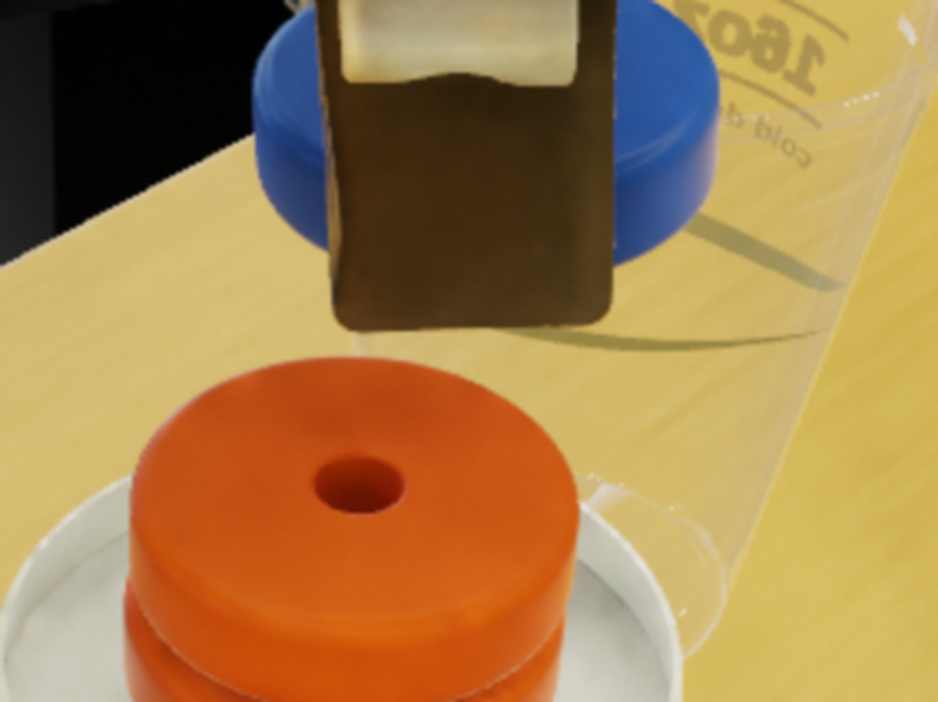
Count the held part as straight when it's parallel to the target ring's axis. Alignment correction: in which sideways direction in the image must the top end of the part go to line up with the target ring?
Right

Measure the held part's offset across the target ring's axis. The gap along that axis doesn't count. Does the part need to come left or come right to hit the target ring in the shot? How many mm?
Left, 9 mm

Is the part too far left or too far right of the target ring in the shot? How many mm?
Right, 9 mm

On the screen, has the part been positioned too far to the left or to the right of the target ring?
It has been positioned too far to the right.

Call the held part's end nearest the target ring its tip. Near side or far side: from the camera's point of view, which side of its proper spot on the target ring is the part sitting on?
Far side

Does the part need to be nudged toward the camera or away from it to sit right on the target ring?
Toward it

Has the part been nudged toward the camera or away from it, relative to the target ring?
Away from it
